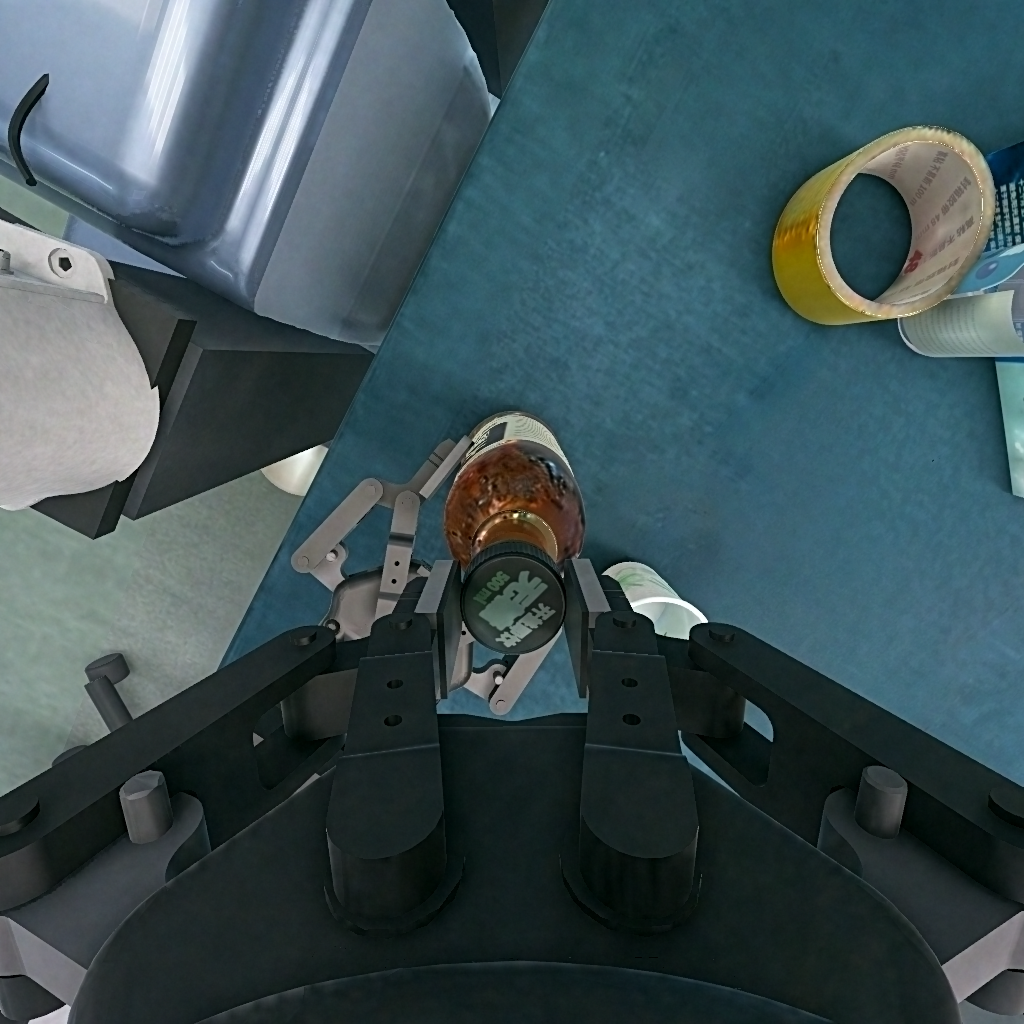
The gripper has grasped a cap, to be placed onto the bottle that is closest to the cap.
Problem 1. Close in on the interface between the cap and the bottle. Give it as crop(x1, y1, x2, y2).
crop(380, 470, 590, 680)
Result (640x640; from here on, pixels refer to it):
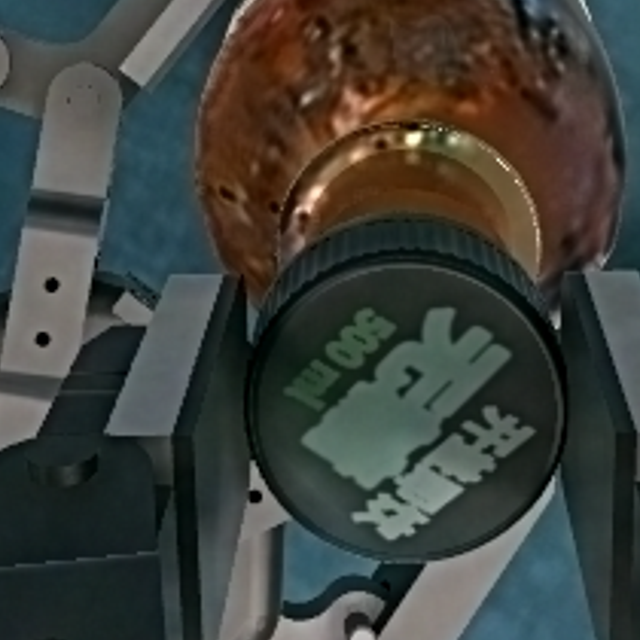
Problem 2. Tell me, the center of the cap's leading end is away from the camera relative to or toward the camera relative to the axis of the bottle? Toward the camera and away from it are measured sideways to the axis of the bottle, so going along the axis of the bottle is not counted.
toward
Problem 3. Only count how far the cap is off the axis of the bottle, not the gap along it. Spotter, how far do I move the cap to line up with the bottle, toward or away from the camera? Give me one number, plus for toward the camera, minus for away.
-2.5 mm
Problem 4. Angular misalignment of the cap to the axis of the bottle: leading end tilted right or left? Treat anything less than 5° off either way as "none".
none
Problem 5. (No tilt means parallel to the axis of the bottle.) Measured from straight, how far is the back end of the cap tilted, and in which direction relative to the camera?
7°, toward the camera
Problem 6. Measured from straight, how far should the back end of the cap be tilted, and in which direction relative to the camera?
7°, away from the camera
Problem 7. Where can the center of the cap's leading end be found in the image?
(403, 359)
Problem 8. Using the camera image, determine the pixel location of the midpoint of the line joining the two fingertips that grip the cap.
(404, 395)
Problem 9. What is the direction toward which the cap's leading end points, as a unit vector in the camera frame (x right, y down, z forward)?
[0.00, -0.16, 0.99]
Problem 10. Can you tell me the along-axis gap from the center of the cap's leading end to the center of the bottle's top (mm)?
24.8 mm
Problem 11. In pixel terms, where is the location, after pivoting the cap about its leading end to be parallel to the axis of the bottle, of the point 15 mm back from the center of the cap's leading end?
(398, 425)
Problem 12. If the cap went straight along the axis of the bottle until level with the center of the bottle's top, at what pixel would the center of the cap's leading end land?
(410, 272)
